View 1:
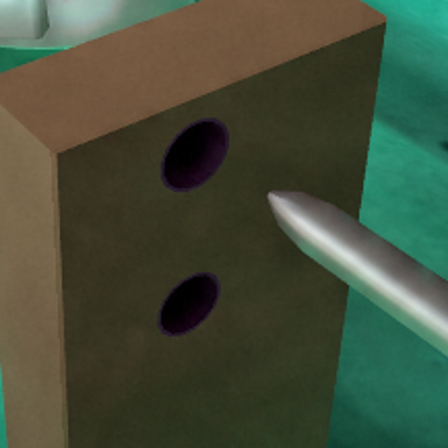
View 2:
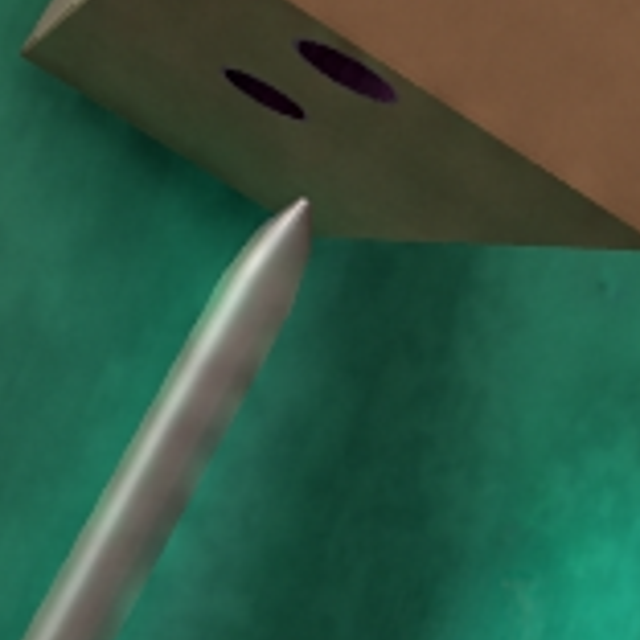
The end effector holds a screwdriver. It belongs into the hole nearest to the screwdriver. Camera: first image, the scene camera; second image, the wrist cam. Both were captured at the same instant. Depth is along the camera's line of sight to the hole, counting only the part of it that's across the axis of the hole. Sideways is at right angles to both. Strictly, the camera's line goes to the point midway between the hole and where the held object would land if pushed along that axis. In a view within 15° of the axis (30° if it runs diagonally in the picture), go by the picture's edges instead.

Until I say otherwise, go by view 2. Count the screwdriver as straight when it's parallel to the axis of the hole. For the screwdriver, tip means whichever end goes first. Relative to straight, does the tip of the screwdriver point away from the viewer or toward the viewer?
away
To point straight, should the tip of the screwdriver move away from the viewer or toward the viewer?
toward
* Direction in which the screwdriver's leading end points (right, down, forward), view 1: [-0.55, -0.44, 0.71]
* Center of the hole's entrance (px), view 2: (345, 71)
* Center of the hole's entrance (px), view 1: (195, 155)
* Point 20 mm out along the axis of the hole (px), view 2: (217, 295)
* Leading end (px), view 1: (271, 195)
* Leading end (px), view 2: (305, 202)
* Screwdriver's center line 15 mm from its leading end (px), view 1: (367, 262)
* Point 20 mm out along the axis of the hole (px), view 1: (313, 253)
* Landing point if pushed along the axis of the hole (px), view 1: (212, 147)
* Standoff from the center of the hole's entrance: 10.4 mm
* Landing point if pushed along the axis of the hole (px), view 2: (370, 87)
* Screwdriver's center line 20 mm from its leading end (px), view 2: (179, 434)
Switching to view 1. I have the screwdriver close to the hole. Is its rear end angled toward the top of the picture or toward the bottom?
Top
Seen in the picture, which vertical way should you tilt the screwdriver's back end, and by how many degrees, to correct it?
Down, 3°
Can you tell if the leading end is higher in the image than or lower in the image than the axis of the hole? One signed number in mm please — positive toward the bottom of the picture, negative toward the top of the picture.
-1.9
